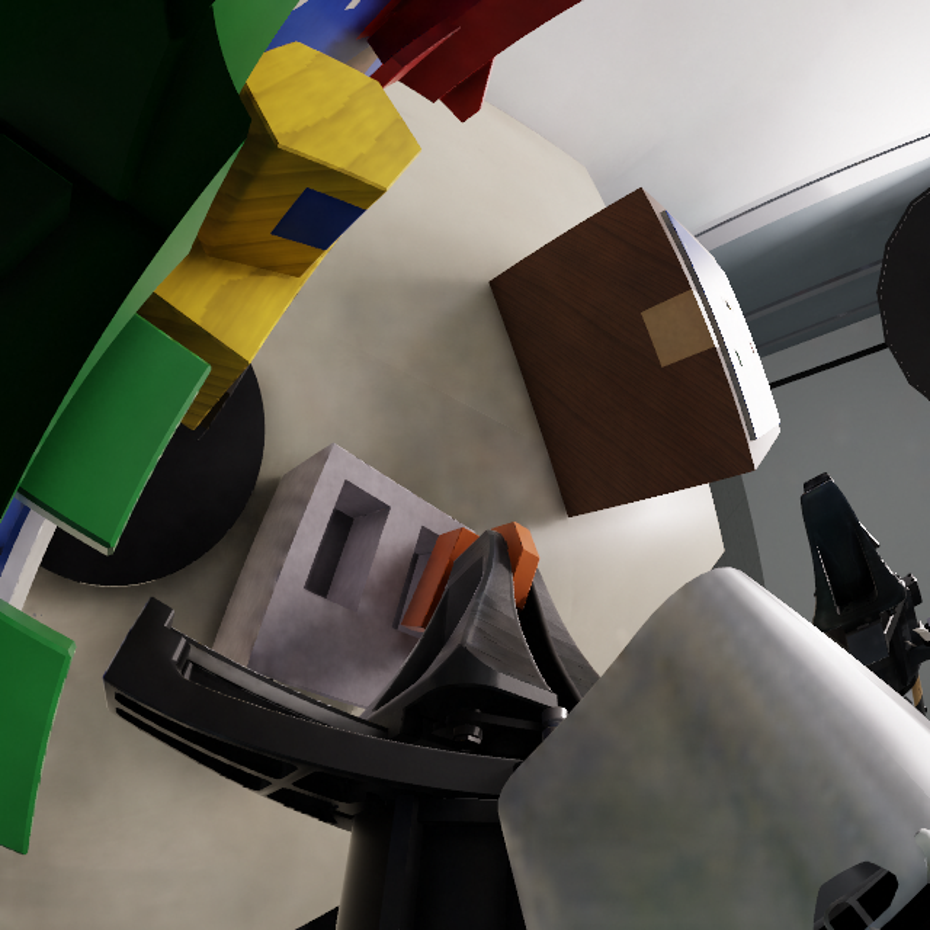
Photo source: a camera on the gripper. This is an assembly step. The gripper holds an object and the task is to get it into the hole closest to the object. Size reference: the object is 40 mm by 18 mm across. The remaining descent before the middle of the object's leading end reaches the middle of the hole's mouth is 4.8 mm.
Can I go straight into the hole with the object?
Not yet. Swing the object's rear end 15 degrees away from the viewer, pivoting on its leading end. Twist it 5 degrees anticlockwise, as seen from its rear end. Shift the object 1.8 mm toward the top of the picture and 1.6 mm toward the viewer. Then push it straight in.
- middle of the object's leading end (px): [439, 588]
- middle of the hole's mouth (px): [428, 584]
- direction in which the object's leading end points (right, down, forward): [-0.46, 0.28, 0.85]
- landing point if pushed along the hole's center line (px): [431, 589]
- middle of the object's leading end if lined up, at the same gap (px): [435, 584]
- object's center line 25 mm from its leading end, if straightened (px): [483, 584]
